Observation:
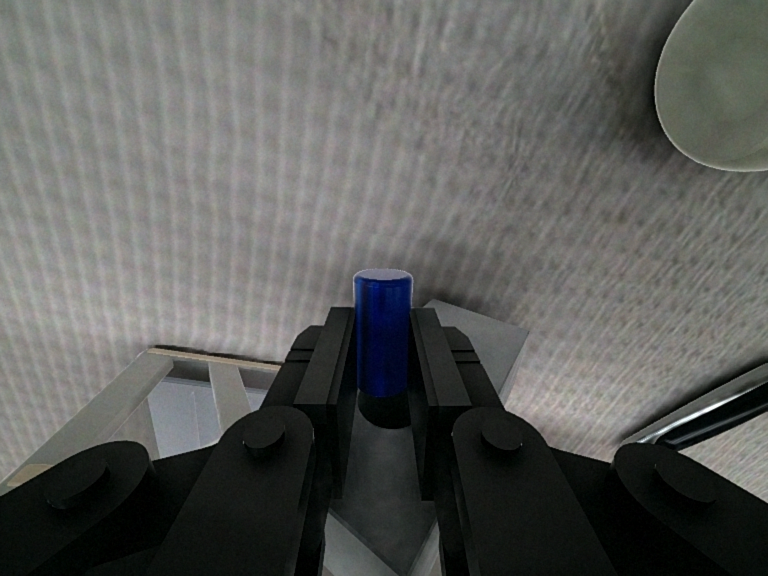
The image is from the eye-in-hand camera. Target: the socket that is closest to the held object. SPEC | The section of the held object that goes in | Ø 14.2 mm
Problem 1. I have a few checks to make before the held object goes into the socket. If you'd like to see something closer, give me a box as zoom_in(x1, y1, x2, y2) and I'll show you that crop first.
zoom_in(200, 170, 490, 460)
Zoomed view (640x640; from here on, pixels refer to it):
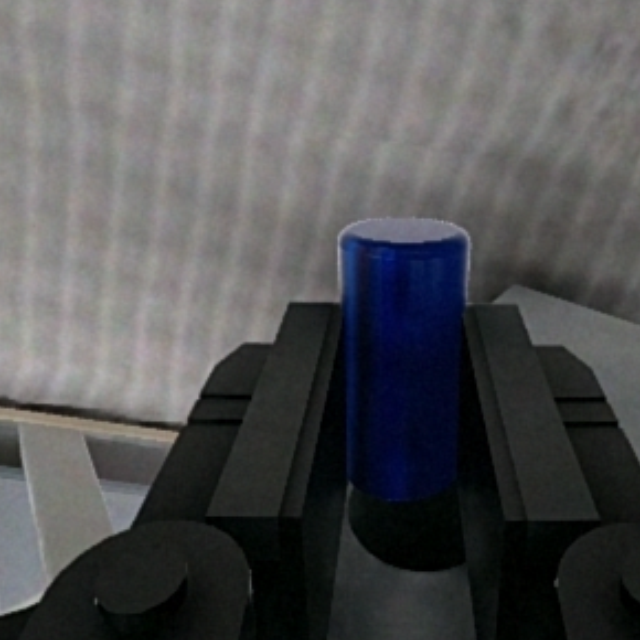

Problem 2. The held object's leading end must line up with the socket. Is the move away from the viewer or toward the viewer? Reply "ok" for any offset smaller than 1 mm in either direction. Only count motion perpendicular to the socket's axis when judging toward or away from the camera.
ok

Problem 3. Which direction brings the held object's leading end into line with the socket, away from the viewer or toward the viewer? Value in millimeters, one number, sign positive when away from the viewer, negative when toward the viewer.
0.4

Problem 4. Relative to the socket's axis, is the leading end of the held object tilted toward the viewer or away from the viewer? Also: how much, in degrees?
Toward, 11°
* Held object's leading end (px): (401, 467)
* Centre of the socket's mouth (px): (422, 507)
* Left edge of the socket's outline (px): (347, 503)
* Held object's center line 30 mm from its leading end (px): (404, 231)
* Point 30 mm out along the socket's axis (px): (432, 307)
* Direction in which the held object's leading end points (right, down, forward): [-0.01, 0.96, 0.27]
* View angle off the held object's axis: 57°
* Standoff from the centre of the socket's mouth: 7.1 mm
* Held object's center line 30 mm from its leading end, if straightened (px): (408, 249)
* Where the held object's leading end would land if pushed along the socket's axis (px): (399, 508)
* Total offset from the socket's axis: 2.9 mm
